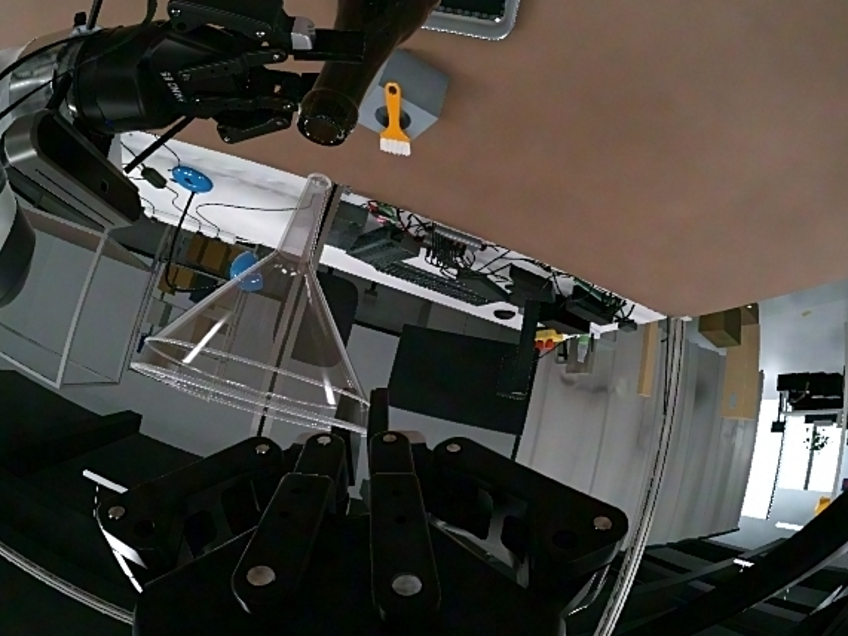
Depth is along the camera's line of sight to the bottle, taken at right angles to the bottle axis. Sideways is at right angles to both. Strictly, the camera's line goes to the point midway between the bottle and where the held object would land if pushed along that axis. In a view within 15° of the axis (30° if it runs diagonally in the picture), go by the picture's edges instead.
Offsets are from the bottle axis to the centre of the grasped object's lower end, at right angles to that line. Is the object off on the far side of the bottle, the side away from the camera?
No

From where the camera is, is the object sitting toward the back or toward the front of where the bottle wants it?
front

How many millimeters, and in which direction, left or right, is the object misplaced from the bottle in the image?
9.0 mm, right

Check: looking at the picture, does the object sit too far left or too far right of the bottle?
Too far right

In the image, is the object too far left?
No

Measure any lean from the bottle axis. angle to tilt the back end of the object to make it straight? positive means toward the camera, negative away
-10°
